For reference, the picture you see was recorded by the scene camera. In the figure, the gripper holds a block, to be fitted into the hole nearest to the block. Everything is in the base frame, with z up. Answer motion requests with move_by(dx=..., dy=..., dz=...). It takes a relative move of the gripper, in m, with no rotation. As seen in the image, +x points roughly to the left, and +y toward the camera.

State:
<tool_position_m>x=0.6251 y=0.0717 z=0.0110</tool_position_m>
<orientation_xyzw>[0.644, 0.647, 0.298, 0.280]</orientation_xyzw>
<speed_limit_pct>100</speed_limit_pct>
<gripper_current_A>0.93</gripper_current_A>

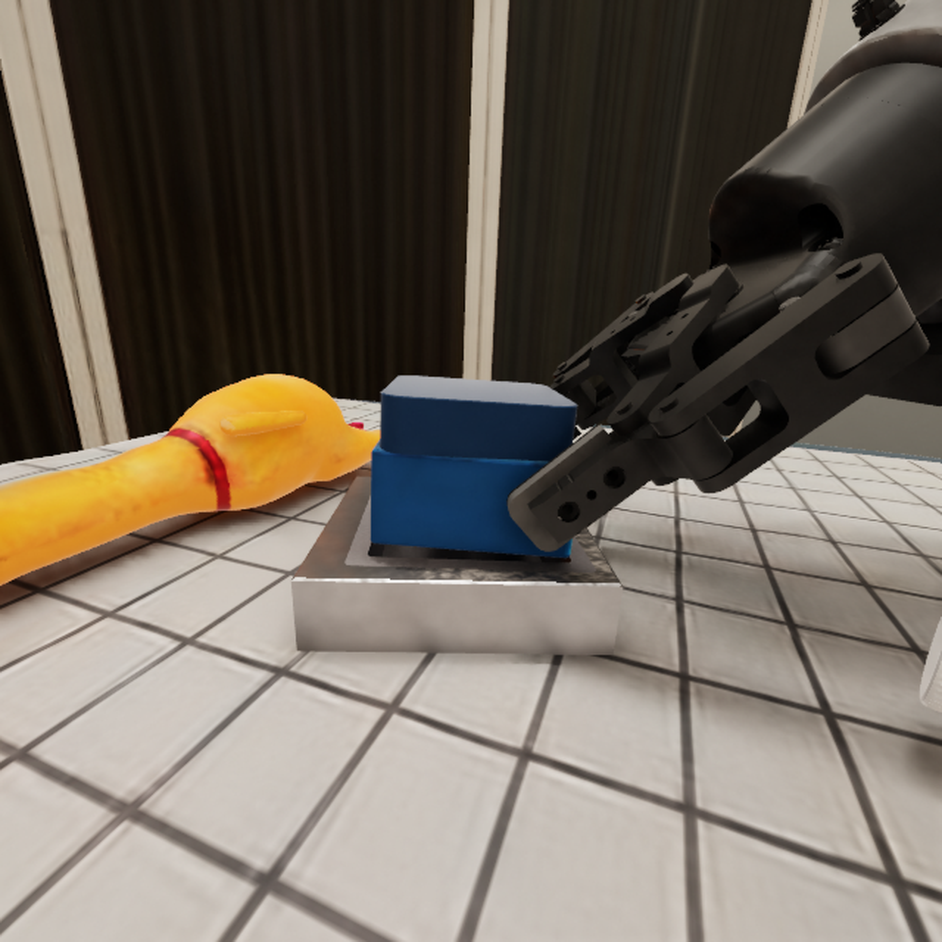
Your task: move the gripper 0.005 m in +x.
move_by(dx=0.0050, dy=0.0000, dz=0.0000)
